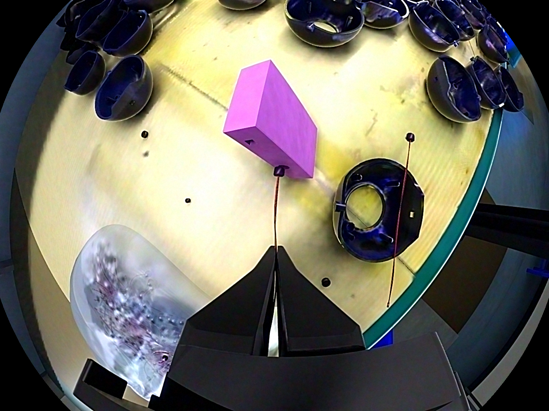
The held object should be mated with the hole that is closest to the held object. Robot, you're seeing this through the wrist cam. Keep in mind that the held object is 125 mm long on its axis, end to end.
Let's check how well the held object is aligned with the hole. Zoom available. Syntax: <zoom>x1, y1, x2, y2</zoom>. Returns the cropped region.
<zoom>220, 130, 320, 230</zoom>
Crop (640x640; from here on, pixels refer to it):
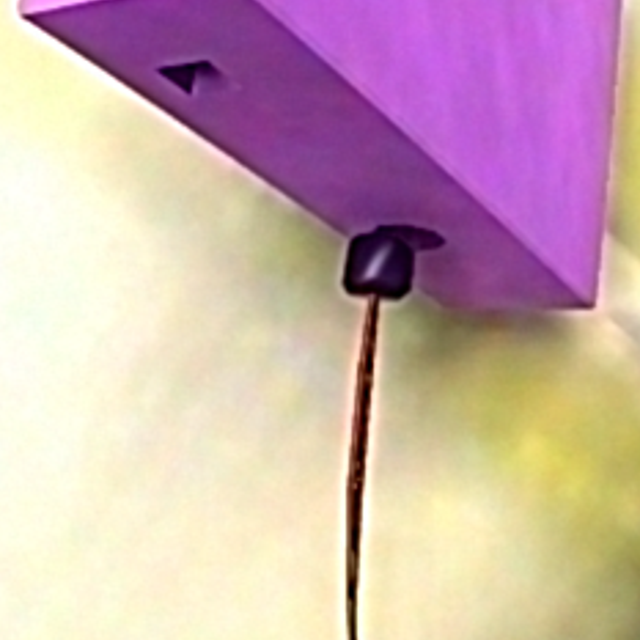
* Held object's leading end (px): [379, 240]
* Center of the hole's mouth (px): [410, 238]
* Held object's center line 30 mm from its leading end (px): [352, 579]
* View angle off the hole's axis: 72°
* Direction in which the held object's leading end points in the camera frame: [0.08, -0.99, 0.13]
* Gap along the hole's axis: 1.7 mm
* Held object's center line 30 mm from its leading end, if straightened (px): [331, 577]
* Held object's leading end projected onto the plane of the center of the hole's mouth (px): [381, 223]
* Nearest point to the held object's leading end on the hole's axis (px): [408, 256]
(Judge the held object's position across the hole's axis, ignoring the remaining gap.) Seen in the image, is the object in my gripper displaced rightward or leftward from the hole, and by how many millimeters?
Leftward, 2.8 mm
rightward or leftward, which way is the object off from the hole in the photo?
leftward
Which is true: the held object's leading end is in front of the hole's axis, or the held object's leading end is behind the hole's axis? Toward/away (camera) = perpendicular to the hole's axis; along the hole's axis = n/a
In front
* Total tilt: 3°
